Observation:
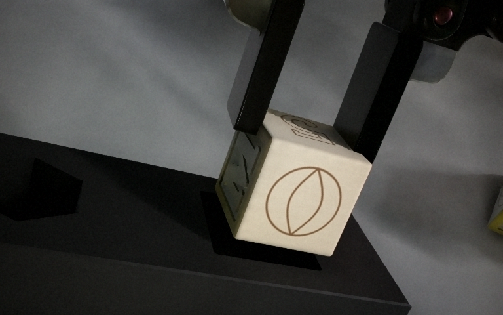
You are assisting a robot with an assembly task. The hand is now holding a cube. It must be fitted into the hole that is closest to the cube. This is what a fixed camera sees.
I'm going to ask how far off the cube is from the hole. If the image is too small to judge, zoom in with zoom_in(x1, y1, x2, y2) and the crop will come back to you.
zoom_in(130, 45, 400, 315)
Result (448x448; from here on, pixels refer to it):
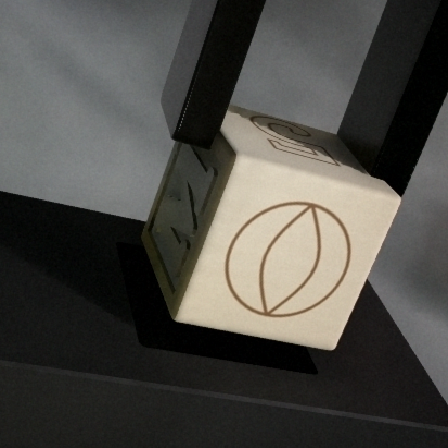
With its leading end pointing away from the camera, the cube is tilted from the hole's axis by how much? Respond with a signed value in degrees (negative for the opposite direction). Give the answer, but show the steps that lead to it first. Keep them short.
If it were straight, the cube would be seen about 62° from end-on
It's seen about 66° from end-on
Its tail end leans 66 - 62 = 4° away from the camera, so its leading end points toward the camera
Answer: -4
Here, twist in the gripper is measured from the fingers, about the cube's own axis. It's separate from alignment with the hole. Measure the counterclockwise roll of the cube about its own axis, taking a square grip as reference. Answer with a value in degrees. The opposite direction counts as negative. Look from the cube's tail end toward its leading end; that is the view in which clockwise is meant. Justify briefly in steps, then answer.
Across its leading end, its midline runs from (153, 277) to (306, 308)
Square in the fingers, that would run from (151, 272) to (309, 313)
So it's rolled about 6° counterclockwise
Answer: 6
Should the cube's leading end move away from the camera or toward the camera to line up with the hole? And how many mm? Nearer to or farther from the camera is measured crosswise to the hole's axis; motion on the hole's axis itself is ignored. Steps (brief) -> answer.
Leading end at (232, 293), hole at (212, 304)
Gap along the axis ≈ 3.2 mm
Pushed straight in, it lands at (226, 307)
Its miss has a component of 3.0 px away from the camera
Scale that way ≈ 2.73 px/mm
Offset = 3.0 / 2.73 = 1.1 mm
Answer: 1.1 mm toward
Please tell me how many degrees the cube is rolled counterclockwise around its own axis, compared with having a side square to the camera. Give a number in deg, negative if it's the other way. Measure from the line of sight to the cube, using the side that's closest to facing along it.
26
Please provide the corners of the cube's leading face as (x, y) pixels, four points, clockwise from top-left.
(138, 238), (281, 269), (335, 354), (170, 323)
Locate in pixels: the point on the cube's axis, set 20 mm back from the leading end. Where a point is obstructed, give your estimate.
(272, 195)
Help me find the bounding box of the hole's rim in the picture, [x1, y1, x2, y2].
[115, 241, 319, 375]
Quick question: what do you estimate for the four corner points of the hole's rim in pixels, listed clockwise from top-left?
(115, 241), (270, 272), (319, 375), (139, 346)
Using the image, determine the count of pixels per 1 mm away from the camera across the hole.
2.7
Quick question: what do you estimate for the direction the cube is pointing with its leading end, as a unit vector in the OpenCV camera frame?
[-0.34, 0.89, 0.32]
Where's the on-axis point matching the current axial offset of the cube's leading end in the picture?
(218, 290)
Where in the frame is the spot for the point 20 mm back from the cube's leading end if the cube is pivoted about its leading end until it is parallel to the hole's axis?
(273, 198)
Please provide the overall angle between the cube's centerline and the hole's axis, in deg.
4
